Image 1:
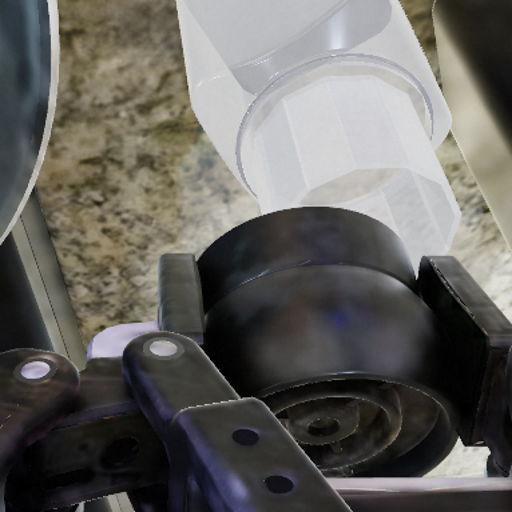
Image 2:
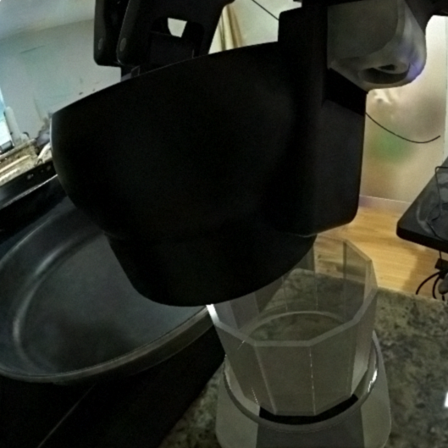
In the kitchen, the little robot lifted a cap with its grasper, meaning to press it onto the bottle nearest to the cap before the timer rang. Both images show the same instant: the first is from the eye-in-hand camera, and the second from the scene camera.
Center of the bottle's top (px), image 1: (364, 236)
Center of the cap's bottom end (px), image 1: (297, 286)
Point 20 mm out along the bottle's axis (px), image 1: (386, 304)
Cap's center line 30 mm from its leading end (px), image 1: (319, 406)
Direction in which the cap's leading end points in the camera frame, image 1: [-0.05, -0.76, 0.65]
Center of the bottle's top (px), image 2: (288, 276)
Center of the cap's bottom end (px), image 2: (219, 234)
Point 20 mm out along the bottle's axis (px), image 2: (278, 200)
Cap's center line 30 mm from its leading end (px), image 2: (180, 110)
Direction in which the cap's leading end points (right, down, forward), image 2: [0.18, 0.78, 0.59]
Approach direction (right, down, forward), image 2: [0.13, 0.80, 0.58]
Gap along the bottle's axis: 10.2 mm
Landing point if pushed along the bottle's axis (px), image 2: (228, 267)
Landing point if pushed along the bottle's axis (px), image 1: (290, 253)
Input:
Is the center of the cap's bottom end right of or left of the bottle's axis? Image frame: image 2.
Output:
Left
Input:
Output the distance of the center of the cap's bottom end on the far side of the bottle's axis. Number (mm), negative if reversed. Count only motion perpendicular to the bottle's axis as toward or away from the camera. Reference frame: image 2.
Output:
8.5
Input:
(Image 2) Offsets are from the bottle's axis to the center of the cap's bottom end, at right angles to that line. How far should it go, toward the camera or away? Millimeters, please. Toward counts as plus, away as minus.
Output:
+8.5 mm
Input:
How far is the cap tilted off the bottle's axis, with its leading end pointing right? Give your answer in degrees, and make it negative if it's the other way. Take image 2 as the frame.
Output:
3
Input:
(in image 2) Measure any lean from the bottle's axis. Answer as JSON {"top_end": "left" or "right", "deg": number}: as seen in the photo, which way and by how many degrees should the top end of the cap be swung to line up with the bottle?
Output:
{"top_end": "right", "deg": 3}
